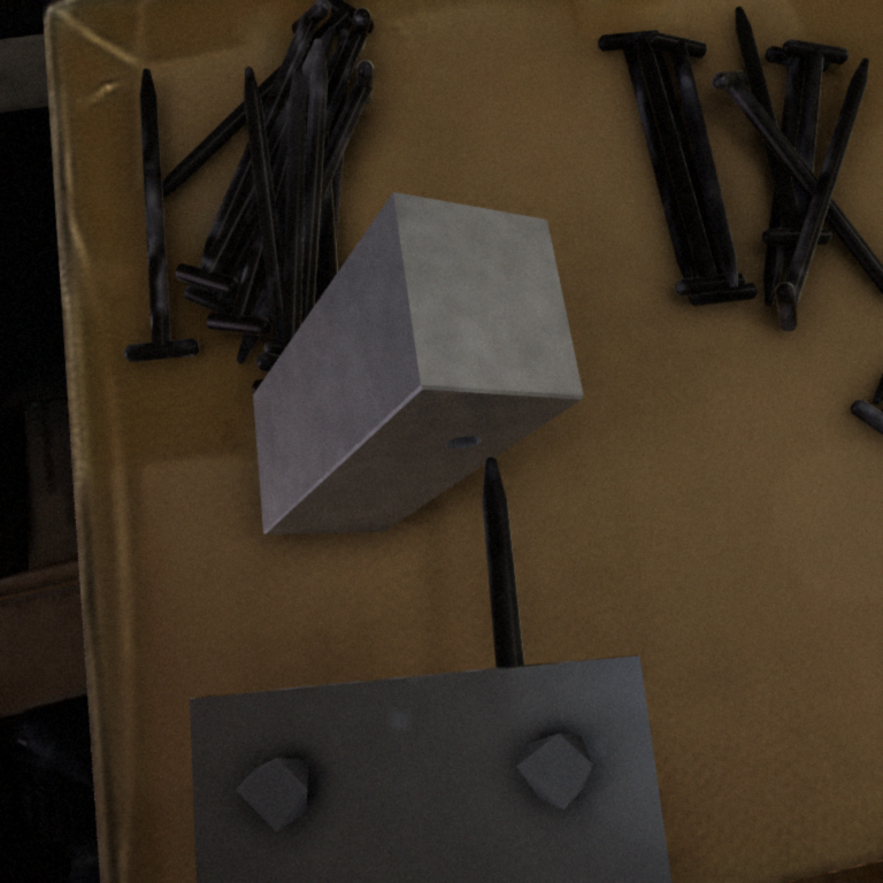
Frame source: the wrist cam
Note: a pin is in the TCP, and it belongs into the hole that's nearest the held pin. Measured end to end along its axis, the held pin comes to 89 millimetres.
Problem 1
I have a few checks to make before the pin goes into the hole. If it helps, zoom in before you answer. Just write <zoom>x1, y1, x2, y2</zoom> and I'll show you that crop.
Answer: <zoom>340, 390, 600, 650</zoom>
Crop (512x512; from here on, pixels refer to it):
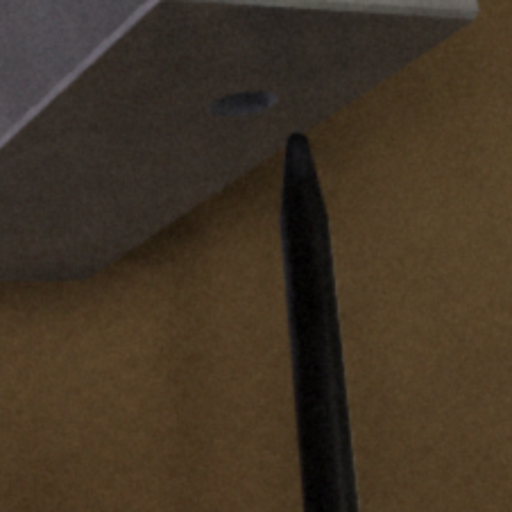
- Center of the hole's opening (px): [242, 104]
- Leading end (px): [296, 133]
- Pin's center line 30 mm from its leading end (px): [325, 441]
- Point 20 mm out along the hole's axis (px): [274, 305]
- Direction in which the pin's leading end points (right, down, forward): [-0.06, -0.90, 0.42]
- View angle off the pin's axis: 66 degrees
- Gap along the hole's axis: 3.7 mm
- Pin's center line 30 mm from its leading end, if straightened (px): [348, 446]
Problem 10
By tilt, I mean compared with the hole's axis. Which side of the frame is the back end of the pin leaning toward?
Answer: Left
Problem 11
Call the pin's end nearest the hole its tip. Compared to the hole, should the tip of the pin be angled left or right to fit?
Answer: Left.
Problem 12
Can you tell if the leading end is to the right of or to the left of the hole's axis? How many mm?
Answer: Right, 4.6 mm
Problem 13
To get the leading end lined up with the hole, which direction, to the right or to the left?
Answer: Left
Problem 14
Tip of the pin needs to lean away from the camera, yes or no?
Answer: No
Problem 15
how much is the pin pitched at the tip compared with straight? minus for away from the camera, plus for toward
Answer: -7°
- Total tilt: 8 degrees
